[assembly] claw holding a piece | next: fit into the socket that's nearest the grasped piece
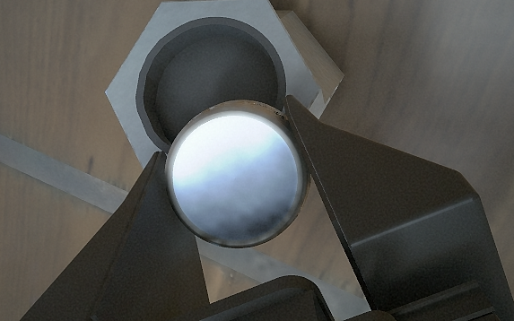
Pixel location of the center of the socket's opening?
(209, 90)
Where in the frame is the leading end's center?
(242, 169)
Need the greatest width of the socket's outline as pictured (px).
138 px
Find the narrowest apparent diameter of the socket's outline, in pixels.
129 px
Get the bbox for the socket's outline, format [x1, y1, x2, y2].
[143, 24, 277, 157]
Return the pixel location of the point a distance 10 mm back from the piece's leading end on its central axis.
(238, 174)
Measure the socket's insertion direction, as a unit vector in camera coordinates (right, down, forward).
[0.16, 0.16, 0.97]
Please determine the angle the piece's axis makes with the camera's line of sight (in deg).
10 deg
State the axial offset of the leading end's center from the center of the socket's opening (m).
0.0134 m
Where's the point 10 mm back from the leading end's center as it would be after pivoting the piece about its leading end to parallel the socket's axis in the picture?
(235, 165)
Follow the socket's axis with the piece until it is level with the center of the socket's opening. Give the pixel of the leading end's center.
(250, 174)
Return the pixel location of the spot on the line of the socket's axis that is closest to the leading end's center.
(198, 79)
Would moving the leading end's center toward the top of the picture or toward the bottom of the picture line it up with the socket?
up
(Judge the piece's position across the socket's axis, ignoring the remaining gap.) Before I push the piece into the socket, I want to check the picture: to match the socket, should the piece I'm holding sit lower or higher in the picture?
higher
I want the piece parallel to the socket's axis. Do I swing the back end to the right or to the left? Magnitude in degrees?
left, 4 deg
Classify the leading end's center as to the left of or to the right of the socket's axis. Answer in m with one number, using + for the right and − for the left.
0.0136
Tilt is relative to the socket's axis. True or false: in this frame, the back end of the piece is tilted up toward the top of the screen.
False
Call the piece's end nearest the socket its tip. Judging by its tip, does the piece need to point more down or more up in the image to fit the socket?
down
